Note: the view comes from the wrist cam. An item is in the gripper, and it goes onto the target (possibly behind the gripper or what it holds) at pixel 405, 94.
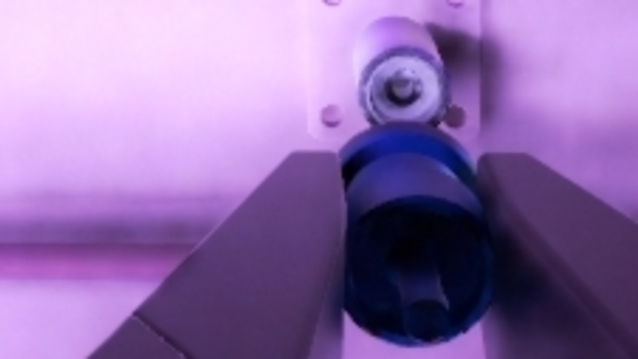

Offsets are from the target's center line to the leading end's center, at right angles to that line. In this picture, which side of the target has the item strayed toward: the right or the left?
It has strayed toward the left.
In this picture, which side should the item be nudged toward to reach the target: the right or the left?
It should be nudged toward the right.
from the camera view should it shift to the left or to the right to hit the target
to the right
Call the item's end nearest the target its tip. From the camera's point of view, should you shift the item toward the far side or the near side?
The near side
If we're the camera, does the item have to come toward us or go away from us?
toward us
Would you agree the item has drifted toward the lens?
No
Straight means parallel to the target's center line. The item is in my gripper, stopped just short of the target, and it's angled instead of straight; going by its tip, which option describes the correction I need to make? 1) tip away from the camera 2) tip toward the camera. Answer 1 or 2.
1
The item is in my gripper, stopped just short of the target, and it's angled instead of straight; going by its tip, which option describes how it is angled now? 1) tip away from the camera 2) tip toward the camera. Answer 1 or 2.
2
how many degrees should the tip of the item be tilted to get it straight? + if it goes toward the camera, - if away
-6°
